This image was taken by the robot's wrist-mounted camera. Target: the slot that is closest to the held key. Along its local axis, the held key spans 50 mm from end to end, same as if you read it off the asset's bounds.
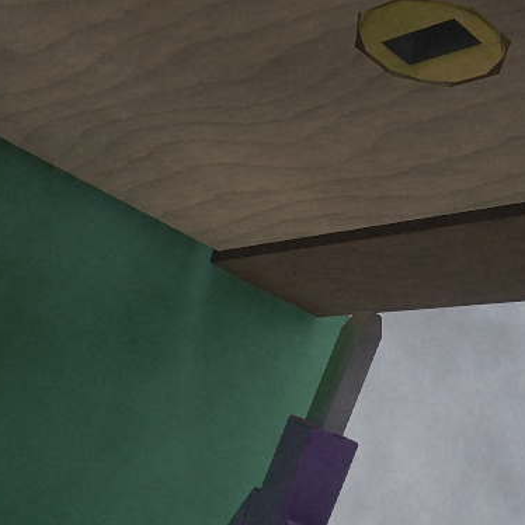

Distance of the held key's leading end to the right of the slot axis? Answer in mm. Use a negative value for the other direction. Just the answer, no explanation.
-0.1
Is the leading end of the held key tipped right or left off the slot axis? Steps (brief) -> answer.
Leading end at (368, 312)
20 mm back along its center line: (308, 463)
If it were straight, that would be at (333, 470)
The difference has a component of 25.7 px left
At about 8.28 px/mm, that's 25.7 / 8.28 = 3.1 mm
Its back end leans asin(3.1 / 20) = 9° that way, so its leading end points right
=> Right
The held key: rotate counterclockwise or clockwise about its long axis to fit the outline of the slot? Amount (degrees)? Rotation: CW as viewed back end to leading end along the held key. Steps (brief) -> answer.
Across its leading end, its midline runs from (360, 309) to (377, 316)
Matched to the slot, that would run from (362, 309) to (374, 315)
So it's rolled about 30° counterclockwise
=> Clockwise, 30 degrees
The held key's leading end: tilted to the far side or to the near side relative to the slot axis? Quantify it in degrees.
Near side, 11 degrees
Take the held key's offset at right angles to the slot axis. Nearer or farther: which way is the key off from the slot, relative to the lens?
Farther
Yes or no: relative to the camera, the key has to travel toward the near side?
Yes
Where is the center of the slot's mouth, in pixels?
(430, 42)
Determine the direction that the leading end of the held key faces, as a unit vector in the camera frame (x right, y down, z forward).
[0.37, -0.93, 0.01]
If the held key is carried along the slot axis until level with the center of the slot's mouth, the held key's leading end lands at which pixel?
(425, 62)
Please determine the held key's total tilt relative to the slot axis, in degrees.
14 degrees
